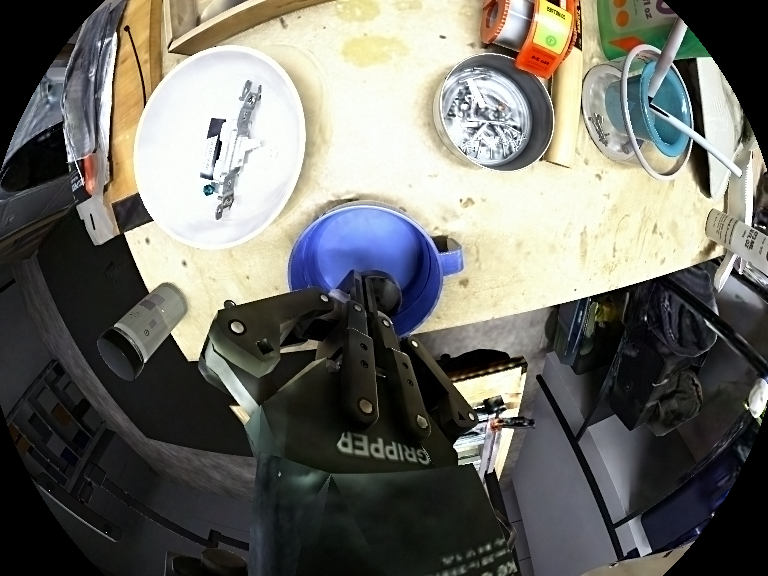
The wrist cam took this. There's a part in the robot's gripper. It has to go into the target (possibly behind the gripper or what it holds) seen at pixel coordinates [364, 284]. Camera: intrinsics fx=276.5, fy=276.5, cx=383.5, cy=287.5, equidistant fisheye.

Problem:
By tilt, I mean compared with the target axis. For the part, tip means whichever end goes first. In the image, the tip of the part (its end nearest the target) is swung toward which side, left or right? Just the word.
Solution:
left

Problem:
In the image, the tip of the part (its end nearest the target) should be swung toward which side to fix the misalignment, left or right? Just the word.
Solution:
right

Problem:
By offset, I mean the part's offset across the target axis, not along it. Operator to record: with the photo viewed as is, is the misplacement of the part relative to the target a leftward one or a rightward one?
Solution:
Rightward

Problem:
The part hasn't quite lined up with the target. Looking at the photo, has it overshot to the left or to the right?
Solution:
It has overshot to the right.

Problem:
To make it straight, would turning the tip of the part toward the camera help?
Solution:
No

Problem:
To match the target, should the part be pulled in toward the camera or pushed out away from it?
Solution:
Pulled in

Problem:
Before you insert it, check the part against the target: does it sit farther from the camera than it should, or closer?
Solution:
Farther

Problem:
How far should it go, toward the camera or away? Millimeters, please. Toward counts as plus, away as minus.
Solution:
+4.1 mm
